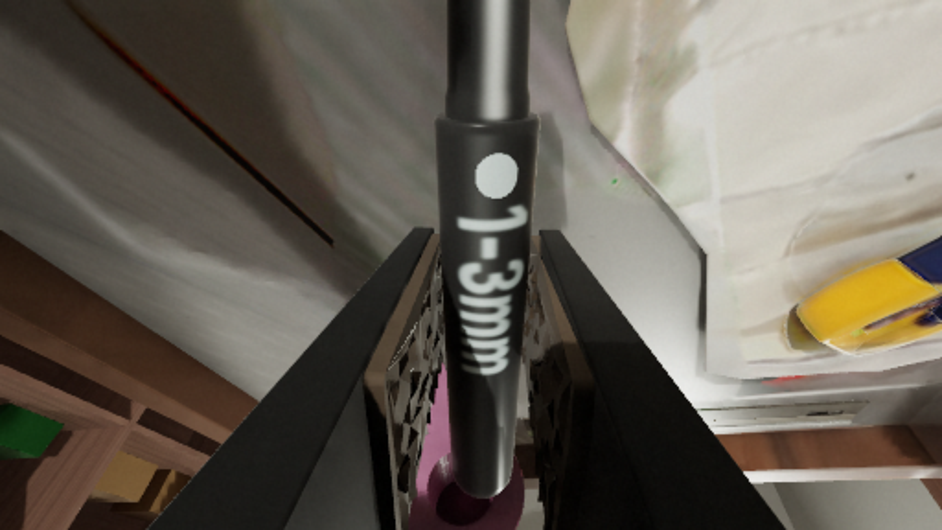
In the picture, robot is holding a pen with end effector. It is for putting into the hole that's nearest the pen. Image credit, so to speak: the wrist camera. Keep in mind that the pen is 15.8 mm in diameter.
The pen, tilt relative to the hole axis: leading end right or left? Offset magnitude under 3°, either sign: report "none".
none

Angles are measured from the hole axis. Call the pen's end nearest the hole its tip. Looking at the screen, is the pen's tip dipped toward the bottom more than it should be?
Yes

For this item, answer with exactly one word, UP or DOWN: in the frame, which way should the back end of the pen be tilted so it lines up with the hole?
DOWN

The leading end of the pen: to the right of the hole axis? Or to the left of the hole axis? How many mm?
Right, 5.9 mm

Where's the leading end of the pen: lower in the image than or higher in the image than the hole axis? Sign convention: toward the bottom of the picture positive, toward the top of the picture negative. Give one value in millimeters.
-0.3
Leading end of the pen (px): (481, 471)
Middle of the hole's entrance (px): (460, 485)
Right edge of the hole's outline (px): (494, 485)
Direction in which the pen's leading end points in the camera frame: [0.00, 0.87, 0.50]
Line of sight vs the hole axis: 14°

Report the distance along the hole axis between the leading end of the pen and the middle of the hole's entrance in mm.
Unclear from nearly end-on: probably 7 to 20 mm. A side view would help.
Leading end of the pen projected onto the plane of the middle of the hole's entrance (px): (481, 484)
